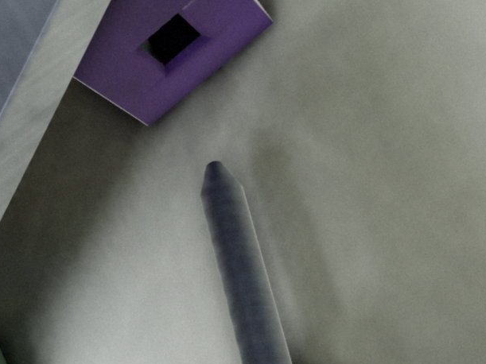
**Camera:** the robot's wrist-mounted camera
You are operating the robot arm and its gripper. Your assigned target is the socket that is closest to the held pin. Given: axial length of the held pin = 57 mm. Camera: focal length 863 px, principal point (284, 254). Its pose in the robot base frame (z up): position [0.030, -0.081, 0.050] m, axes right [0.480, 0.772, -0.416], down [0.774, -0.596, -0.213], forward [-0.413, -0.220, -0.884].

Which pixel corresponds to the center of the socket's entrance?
(172, 43)
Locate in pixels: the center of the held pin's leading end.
(213, 163)
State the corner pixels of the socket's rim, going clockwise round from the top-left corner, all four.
(140, 48), (178, 15), (203, 37), (167, 69)
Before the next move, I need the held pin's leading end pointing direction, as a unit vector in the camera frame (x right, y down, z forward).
[-0.26, -0.88, 0.41]
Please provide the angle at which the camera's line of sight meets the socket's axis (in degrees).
51°
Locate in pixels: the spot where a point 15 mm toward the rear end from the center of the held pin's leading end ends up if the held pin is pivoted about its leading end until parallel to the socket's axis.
(277, 266)
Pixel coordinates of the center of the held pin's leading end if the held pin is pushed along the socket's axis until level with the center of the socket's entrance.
(147, 56)
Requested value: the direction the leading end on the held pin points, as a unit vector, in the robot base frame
[-0.97, 0.24, -0.07]
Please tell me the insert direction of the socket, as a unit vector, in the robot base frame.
[-1.00, 0.00, 0.02]
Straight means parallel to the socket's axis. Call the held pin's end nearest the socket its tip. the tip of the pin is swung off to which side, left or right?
right
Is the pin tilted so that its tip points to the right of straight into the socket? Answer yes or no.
yes
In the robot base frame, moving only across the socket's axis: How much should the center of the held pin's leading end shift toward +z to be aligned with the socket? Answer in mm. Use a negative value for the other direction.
-1.2
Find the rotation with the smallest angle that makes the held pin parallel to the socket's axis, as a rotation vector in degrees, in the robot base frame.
[0, 5, 14]
